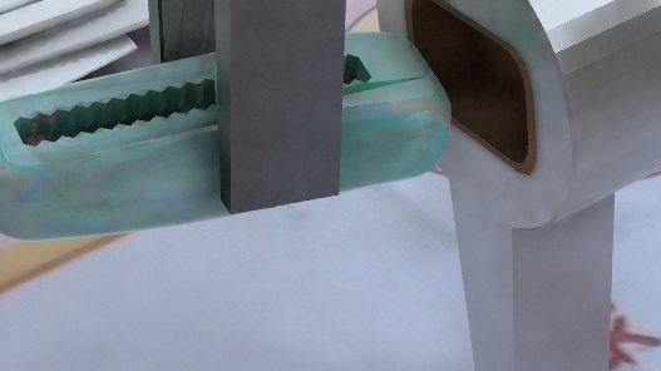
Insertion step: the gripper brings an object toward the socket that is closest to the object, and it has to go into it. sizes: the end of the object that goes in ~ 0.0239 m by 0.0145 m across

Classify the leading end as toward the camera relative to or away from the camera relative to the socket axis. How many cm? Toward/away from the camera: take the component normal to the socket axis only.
away, 0.2 cm

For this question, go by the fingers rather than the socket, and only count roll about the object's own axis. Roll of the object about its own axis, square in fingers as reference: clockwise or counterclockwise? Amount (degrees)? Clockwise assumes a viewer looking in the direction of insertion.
clockwise, 11 degrees
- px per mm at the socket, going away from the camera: 3.1

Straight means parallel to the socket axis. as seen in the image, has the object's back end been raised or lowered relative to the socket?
it's been raised.

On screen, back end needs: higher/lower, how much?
Lower, 13°
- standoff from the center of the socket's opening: 0.6 cm

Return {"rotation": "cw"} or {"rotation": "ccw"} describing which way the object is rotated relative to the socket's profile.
{"rotation": "cw"}
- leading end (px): (433, 94)
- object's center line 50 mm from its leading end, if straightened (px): (142, 226)
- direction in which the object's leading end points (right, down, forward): [0.91, -0.19, 0.37]

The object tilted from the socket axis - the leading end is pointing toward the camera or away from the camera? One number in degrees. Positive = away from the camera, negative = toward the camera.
-2

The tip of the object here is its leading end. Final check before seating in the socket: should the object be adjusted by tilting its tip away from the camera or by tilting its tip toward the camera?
It should be adjusted by tilting its tip 2° away from the camera.
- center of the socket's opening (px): (468, 78)
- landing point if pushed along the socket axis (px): (462, 80)
